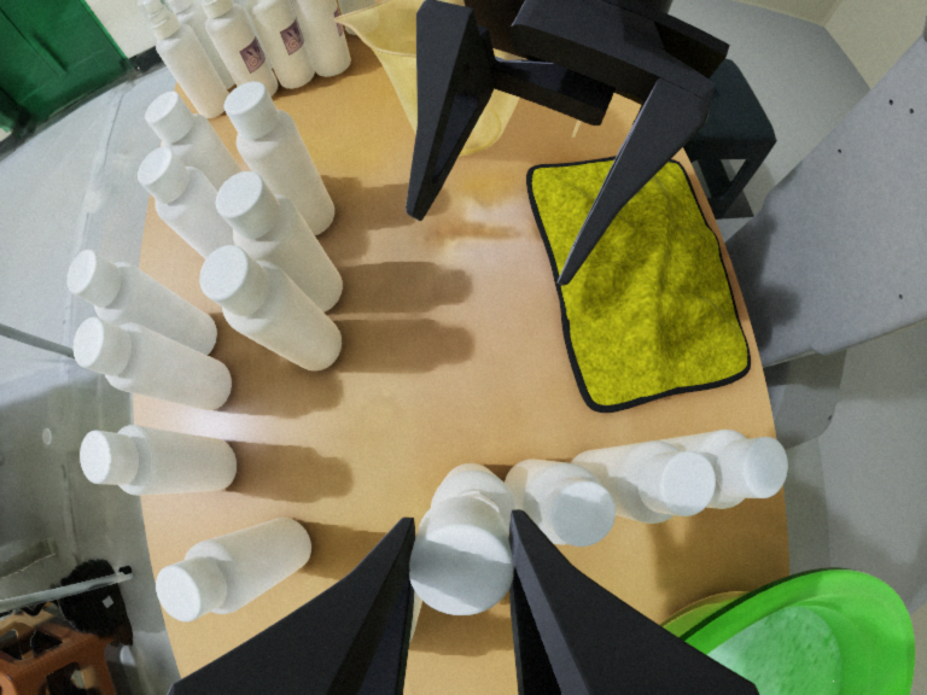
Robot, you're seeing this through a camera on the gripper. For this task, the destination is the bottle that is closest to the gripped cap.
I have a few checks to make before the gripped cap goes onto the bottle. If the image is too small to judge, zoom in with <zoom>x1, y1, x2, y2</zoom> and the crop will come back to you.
<zoom>390, 430, 560, 600</zoom>
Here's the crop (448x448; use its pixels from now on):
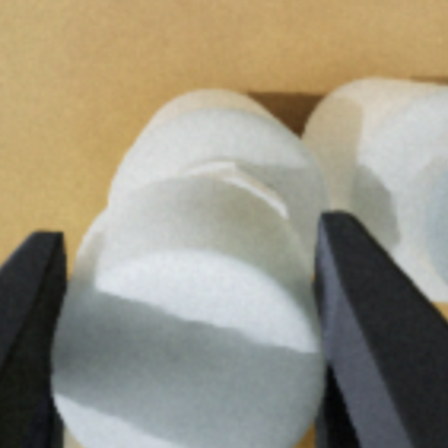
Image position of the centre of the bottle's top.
(223, 247)
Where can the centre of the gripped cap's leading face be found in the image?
(191, 285)
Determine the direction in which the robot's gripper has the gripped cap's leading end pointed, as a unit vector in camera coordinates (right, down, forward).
[0.01, 0.04, 1.00]
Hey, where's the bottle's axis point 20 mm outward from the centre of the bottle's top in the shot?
(227, 274)
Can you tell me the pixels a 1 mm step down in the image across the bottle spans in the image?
7.1
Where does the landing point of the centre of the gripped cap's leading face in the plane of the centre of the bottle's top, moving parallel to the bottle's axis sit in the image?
(193, 234)
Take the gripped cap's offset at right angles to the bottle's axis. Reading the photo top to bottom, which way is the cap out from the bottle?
Toward the top
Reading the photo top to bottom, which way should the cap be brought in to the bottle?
Toward the bottom
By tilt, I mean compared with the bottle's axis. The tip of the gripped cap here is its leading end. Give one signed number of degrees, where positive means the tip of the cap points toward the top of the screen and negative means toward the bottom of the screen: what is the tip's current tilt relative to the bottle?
11
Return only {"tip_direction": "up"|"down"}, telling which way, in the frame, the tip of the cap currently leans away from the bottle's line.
{"tip_direction": "up"}
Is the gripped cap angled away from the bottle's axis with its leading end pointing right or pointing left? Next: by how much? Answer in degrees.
Right, 1 degree
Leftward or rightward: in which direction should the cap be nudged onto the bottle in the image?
Rightward
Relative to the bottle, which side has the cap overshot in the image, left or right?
Left
